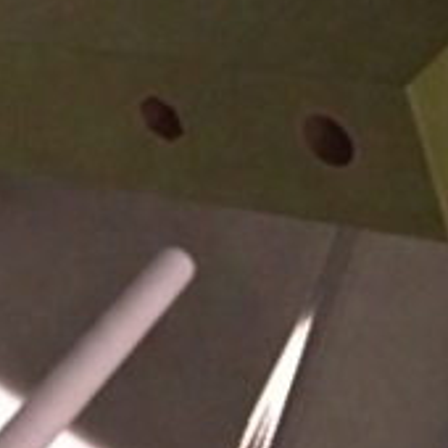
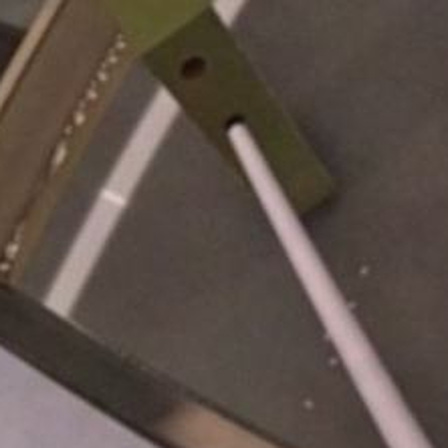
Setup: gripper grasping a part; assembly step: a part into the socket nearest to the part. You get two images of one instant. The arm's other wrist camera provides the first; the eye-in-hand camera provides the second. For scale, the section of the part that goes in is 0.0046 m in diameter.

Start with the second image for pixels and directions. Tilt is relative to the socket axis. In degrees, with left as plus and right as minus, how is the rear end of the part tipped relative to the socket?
+3°

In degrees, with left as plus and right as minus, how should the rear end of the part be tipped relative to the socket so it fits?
-3°

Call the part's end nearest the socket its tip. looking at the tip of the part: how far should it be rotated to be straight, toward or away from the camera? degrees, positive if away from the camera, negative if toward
-9°

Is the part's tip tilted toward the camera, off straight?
No.

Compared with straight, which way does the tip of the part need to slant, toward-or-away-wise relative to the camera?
Toward the camera

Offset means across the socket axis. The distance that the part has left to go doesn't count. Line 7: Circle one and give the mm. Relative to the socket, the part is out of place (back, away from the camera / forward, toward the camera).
Back, away from the camera, 4 mm

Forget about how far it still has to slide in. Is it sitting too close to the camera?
No

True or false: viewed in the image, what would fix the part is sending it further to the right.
False

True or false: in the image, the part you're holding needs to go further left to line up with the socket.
True
